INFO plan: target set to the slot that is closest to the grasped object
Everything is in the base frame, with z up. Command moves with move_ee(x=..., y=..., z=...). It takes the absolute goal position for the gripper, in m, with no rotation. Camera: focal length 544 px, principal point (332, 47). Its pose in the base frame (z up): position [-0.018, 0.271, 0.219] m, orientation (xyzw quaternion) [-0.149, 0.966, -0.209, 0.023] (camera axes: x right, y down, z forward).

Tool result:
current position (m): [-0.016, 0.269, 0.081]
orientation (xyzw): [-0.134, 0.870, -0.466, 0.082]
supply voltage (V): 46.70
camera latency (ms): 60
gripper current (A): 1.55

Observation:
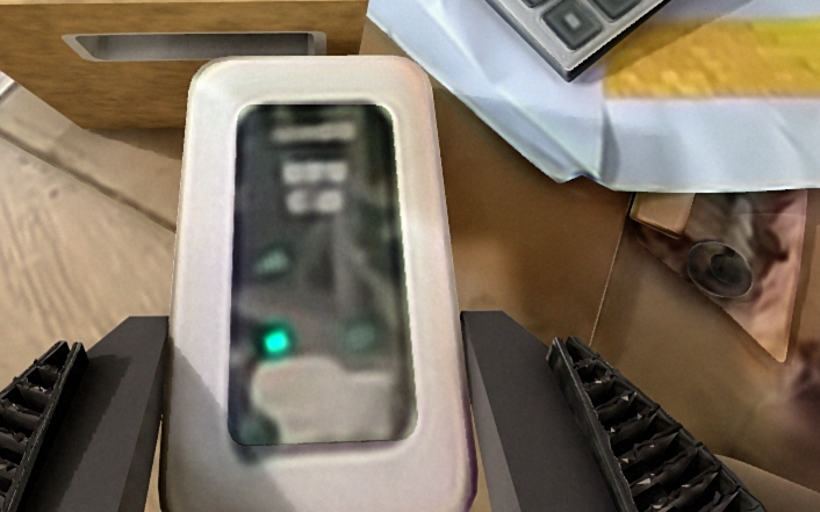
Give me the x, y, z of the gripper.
[-0.016, 0.269, 0.081]

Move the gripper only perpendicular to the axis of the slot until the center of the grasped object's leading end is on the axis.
move_ee(x=0.012, y=0.279, z=0.078)

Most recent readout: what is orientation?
[-0.134, 0.870, -0.466, 0.082]
